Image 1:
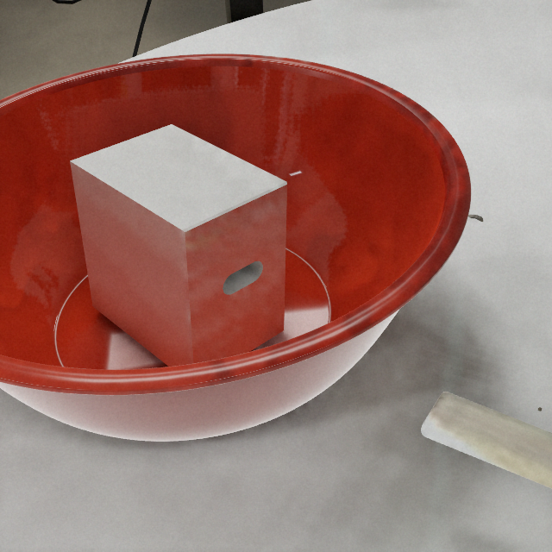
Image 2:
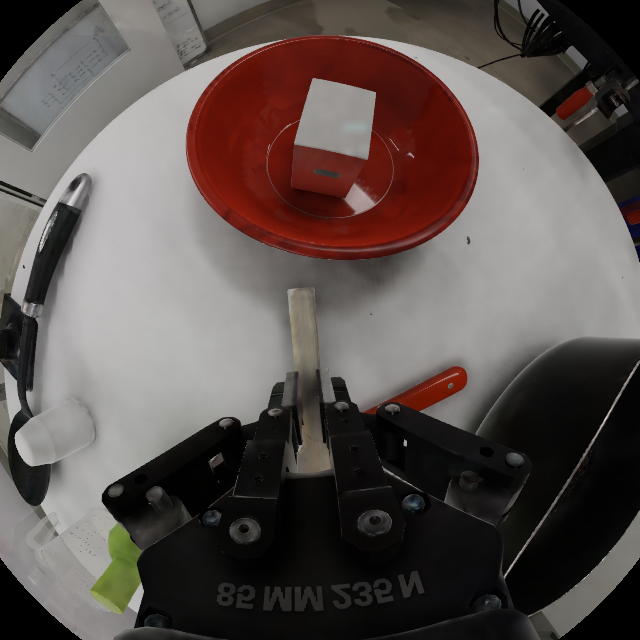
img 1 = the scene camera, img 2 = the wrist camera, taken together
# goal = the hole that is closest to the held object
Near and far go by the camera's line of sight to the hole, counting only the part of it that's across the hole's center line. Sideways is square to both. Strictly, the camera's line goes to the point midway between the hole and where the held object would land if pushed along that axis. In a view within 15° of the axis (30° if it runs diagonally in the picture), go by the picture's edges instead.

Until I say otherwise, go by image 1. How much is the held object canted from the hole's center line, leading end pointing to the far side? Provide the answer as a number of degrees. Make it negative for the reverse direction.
-9
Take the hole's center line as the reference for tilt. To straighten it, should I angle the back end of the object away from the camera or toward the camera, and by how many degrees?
Toward the camera, 9 degrees
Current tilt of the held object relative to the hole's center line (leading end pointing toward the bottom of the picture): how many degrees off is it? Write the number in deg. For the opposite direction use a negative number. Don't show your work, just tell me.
11
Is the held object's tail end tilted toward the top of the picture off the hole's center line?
yes
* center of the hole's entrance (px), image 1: (243, 277)
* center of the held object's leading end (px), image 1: (431, 411)
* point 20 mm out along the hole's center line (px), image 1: (295, 310)
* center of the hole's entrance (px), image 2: (326, 173)
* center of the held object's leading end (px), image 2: (300, 288)
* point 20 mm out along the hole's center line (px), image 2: (320, 204)
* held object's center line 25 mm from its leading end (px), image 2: (305, 336)
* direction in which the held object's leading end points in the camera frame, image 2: [-0.09, -1.00, -0.04]
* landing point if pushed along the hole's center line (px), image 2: (321, 173)
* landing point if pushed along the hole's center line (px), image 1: (236, 286)
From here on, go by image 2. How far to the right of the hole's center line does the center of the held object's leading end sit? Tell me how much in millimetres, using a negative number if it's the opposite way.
-3
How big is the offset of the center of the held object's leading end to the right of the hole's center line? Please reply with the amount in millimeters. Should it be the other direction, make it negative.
-3
